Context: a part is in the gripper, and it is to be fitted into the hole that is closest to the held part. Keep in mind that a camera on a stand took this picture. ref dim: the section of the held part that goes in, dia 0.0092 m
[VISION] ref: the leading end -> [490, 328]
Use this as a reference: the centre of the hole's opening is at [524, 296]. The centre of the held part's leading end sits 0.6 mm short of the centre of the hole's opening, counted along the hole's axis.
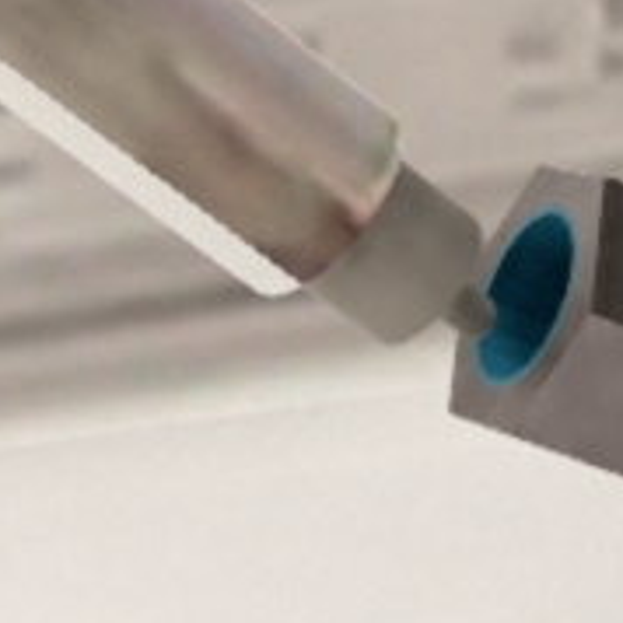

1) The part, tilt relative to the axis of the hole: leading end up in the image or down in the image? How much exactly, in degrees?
Down, 14.8°
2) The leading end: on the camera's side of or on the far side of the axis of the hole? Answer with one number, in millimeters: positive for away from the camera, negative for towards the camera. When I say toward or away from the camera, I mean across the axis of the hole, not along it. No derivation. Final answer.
+2
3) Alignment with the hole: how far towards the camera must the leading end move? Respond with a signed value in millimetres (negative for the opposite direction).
+2
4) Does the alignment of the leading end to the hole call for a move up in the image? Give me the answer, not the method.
Yes
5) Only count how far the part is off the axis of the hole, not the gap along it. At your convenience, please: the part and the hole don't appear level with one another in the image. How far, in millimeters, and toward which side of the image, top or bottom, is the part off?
Toward the bottom, 3 mm
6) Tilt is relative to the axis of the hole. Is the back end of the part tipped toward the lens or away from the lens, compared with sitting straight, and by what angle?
Toward the lens, 3.4°
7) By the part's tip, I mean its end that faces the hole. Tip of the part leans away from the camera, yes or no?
Yes
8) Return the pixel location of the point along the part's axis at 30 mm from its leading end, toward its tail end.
[104, 34]
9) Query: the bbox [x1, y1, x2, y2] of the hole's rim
[478, 213, 572, 380]
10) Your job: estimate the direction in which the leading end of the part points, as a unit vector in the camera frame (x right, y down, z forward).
[0.65, 0.56, 0.51]
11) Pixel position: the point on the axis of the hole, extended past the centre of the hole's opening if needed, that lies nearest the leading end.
[516, 293]
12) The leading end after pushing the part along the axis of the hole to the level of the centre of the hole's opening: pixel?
[498, 331]
